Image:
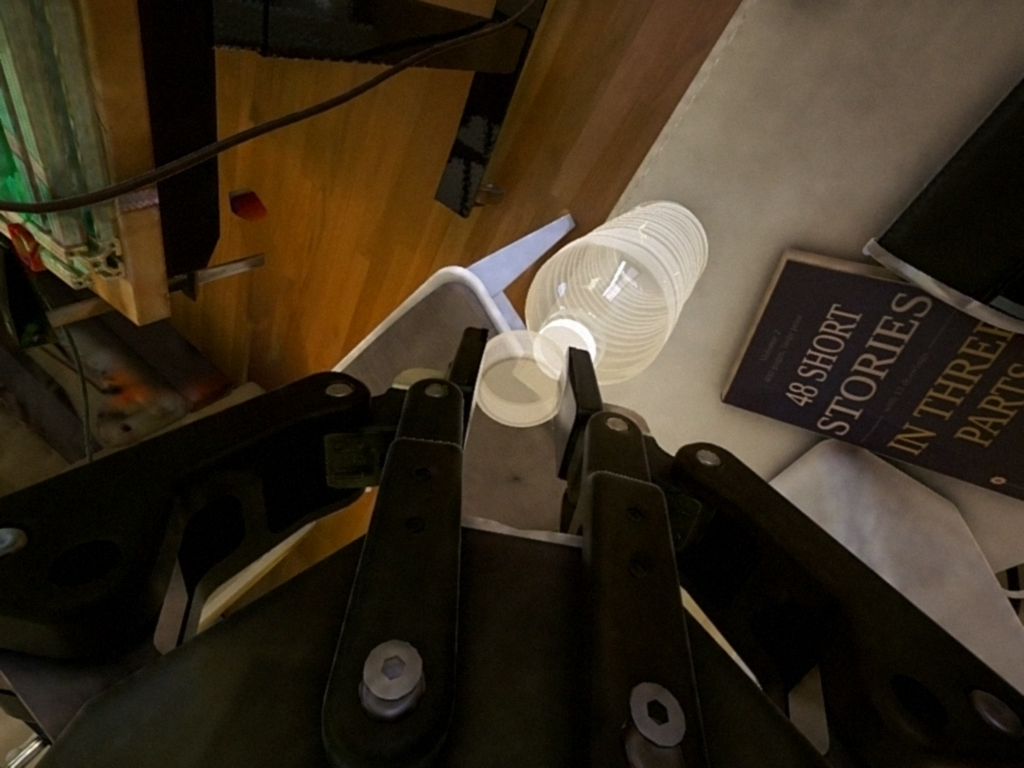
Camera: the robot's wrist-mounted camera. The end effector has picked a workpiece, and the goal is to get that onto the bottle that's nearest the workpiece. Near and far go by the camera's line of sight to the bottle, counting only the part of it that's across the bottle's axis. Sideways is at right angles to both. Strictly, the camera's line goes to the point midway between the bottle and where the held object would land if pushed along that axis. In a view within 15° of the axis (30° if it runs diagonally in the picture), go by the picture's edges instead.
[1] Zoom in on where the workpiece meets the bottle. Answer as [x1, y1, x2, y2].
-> [450, 240, 680, 470]
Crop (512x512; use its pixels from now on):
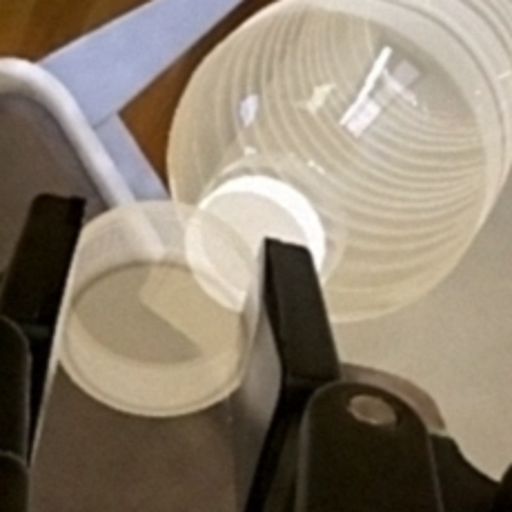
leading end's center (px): (159, 290)
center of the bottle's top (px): (246, 254)
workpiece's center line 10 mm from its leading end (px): (155, 333)

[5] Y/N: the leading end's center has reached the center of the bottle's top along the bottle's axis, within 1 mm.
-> no
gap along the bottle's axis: 28 mm
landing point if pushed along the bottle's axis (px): (235, 215)
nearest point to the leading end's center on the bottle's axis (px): (173, 334)

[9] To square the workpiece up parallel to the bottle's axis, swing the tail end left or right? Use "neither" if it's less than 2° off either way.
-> left

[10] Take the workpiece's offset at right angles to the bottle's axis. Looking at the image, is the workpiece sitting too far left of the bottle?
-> Yes

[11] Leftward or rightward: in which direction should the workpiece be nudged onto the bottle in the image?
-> Rightward

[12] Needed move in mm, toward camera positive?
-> -4 mm

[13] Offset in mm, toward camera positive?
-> 4 mm
